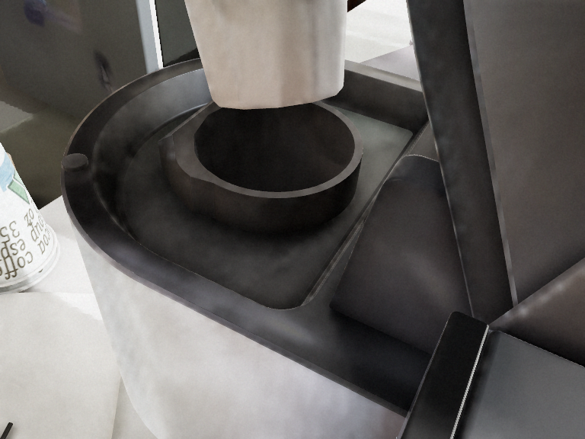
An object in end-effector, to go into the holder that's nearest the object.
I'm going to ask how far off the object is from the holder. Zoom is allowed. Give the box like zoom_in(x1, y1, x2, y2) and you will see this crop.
zoom_in(120, 0, 450, 330)
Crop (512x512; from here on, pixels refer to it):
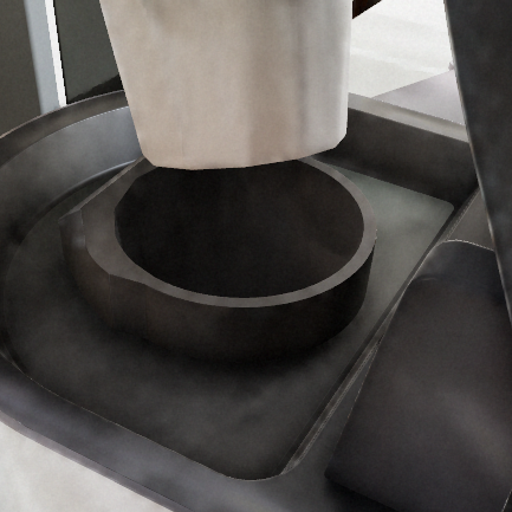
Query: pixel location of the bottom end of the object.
[244, 148]
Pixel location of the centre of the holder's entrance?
[239, 217]
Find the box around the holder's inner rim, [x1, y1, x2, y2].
[115, 154, 362, 296]
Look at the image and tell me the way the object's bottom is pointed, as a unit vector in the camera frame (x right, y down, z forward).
[0.09, 0.91, 0.39]
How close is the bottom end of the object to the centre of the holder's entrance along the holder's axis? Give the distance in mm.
9 mm
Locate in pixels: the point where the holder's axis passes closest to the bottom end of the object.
[241, 174]
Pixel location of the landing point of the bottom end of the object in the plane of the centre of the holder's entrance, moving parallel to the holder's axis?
[243, 191]
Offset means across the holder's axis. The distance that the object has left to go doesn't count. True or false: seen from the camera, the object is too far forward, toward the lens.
False
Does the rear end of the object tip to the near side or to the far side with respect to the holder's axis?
Far side
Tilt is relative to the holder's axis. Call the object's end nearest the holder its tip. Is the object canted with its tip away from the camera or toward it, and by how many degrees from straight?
Tip toward the camera, 20°
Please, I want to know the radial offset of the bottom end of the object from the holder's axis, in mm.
9 mm
